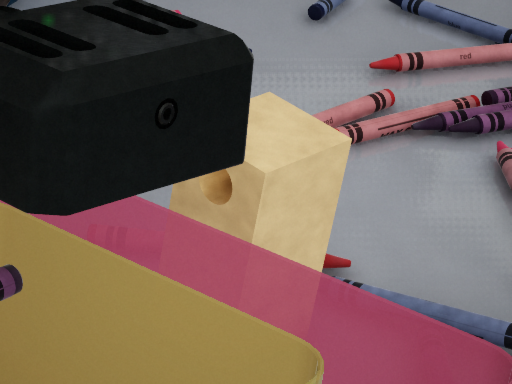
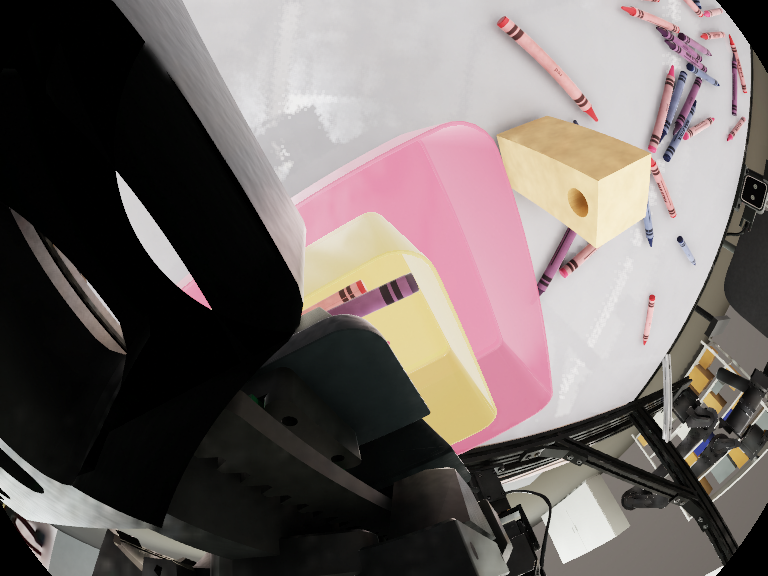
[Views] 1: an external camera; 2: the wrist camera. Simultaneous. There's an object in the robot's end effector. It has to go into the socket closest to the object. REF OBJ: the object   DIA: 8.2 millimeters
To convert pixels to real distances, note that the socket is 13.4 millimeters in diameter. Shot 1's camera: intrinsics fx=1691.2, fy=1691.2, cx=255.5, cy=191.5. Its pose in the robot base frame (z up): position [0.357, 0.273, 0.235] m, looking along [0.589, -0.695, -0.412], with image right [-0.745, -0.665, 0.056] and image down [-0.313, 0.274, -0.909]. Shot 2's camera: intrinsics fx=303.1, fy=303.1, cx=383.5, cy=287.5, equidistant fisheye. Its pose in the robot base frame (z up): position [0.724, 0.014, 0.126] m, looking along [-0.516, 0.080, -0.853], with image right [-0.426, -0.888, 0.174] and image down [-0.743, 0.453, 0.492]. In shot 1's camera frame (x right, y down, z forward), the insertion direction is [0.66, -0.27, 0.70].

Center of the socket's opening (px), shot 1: [215, 182]
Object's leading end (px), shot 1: [14, 277]
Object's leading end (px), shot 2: [415, 281]
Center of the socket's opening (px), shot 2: [577, 202]
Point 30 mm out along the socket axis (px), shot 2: [524, 230]
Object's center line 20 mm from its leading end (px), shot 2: [369, 302]
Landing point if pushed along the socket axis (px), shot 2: [571, 200]
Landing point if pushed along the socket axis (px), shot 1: [215, 196]
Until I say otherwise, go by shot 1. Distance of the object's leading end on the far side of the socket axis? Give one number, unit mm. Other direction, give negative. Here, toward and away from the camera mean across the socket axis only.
2.1
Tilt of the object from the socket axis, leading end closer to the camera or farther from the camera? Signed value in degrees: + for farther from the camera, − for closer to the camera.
-2
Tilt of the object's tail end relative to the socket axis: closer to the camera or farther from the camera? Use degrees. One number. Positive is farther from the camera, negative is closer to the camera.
2
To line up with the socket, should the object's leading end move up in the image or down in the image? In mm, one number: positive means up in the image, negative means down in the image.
3.7
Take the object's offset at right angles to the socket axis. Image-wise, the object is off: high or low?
Low
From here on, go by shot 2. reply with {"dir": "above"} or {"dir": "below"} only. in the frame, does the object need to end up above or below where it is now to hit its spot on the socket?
{"dir": "below"}
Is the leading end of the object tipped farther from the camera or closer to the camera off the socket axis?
Closer
